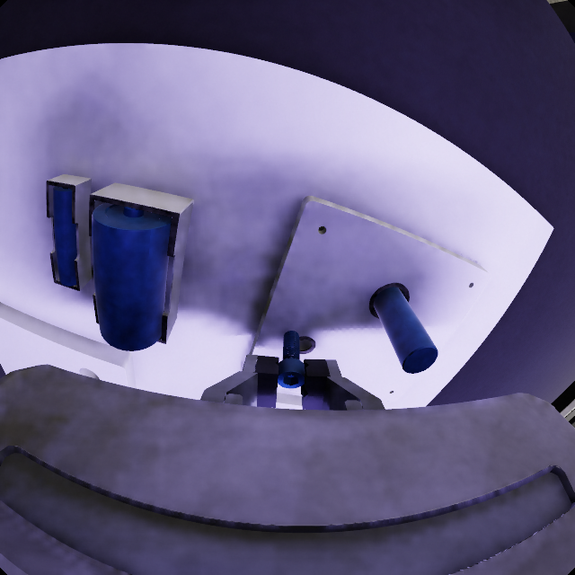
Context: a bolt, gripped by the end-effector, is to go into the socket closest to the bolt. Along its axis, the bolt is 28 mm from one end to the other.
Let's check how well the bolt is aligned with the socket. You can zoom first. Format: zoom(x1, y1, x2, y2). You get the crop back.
zoom(230, 300, 330, 400)
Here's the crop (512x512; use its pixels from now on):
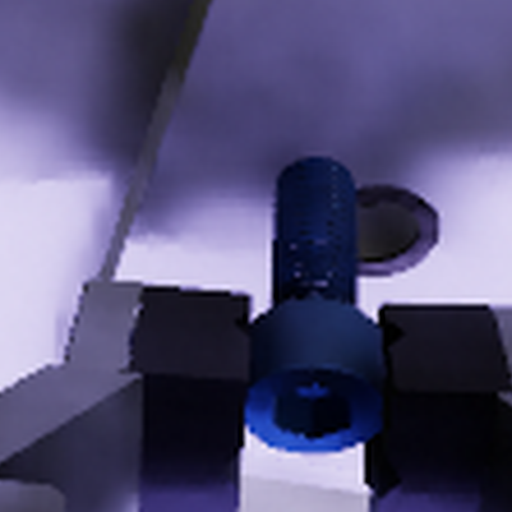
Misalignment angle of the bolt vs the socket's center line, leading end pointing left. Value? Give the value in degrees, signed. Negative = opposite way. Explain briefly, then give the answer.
Leading end at (315, 186)
20 mm back along its center line: (313, 342)
If it were straight, that would be at (328, 339)
The difference has a component of 14.9 px left
At about 11.48 px/mm, that's 14.9 / 11.48 = 1.3 mm
Its tail end leans asin(1.3 / 20) = 4° that way, so its leading end points right
=> -4
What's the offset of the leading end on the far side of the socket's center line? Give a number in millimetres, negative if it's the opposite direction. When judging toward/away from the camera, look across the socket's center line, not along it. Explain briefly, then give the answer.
Leading end at (315, 186), socket at (376, 232)
Gap along the axis ≈ 0.6 mm
Pushed straight in, it lands at (315, 182)
Its miss has a component of 56.4 px toward the camera
Scale that way ≈ 7.24 px/mm
Offset = 56.4 / 7.24 = 7.8 mm
=> -7.8
